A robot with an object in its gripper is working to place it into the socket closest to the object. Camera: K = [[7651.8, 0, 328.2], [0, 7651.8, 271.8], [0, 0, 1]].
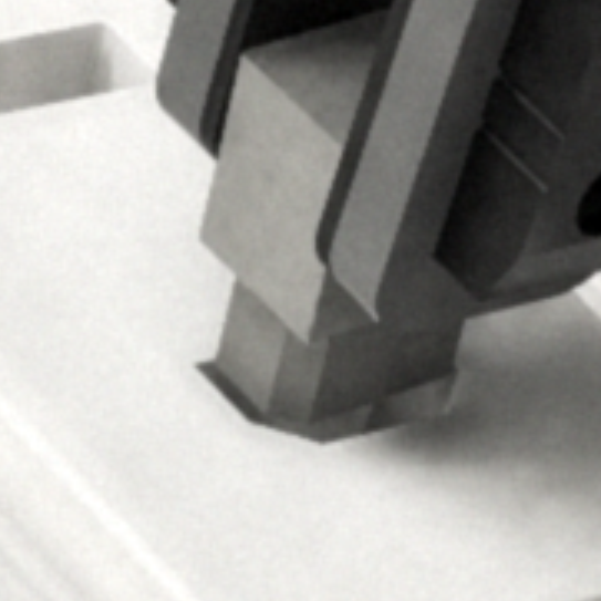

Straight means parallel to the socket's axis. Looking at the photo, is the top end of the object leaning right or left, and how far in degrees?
Left, 3.3°
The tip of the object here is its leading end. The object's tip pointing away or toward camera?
away
